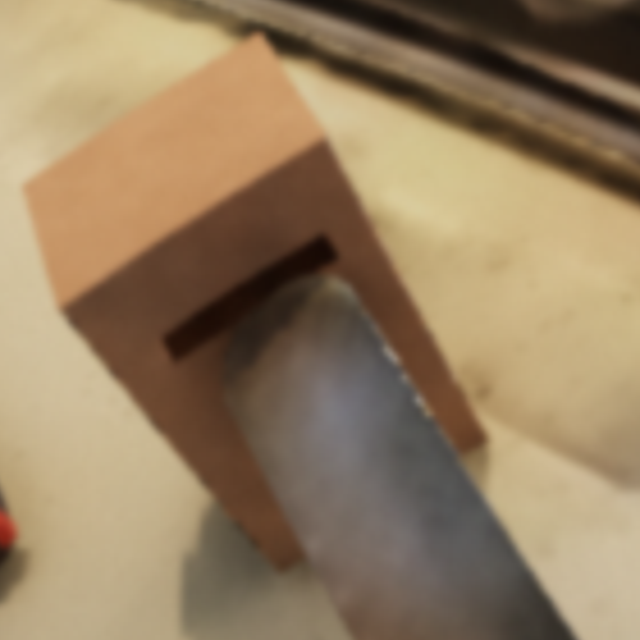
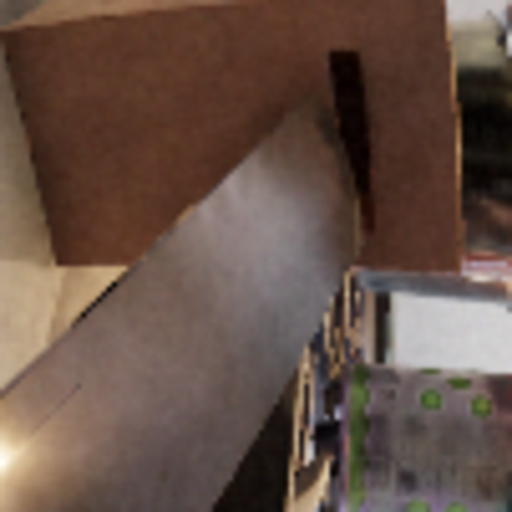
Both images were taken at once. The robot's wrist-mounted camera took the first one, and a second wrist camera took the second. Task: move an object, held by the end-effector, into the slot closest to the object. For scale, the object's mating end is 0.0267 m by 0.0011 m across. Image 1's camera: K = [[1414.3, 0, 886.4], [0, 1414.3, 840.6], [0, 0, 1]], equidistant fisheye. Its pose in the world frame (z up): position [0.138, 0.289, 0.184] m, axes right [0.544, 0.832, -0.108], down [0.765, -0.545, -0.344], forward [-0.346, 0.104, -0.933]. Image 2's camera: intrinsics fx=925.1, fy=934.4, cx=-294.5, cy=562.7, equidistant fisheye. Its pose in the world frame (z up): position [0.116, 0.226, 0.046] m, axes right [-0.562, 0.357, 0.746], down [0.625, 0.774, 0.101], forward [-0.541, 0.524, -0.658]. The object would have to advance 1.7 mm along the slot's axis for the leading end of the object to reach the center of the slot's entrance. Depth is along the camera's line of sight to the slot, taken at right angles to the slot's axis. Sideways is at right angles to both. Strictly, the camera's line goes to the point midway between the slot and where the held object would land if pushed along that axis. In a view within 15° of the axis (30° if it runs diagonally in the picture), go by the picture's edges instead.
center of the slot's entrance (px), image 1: [246, 298]
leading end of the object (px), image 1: [262, 304]
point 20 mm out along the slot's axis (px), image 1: [281, 368]
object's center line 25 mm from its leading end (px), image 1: [325, 410]
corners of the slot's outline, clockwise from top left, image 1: [153, 341], [325, 230], [340, 257], [171, 366]
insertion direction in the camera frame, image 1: [-0.54, -0.76, 0.35]
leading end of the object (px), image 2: [345, 156]
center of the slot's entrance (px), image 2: [353, 143]
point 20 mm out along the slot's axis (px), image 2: [354, 179]
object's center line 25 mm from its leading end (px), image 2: [313, 207]
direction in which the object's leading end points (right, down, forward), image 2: [0.69, -0.61, 0.39]
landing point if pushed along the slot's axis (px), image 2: [345, 153]
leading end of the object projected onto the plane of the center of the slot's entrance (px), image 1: [260, 298]

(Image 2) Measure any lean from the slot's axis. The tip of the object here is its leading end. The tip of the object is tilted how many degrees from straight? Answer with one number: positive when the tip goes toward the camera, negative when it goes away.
+2.4°

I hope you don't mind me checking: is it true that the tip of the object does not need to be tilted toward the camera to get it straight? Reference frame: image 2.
Yes

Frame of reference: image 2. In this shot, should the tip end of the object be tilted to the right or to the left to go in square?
It should be tilted to the left.

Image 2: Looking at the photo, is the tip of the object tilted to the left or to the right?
To the right.

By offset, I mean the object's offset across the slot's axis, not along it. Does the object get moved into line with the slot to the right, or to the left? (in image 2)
right

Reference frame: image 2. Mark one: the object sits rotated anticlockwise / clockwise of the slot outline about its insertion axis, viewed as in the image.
anticlockwise

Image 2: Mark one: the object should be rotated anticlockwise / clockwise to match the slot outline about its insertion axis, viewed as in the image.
clockwise

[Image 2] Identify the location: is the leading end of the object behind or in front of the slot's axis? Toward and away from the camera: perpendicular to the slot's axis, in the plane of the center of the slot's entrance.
behind
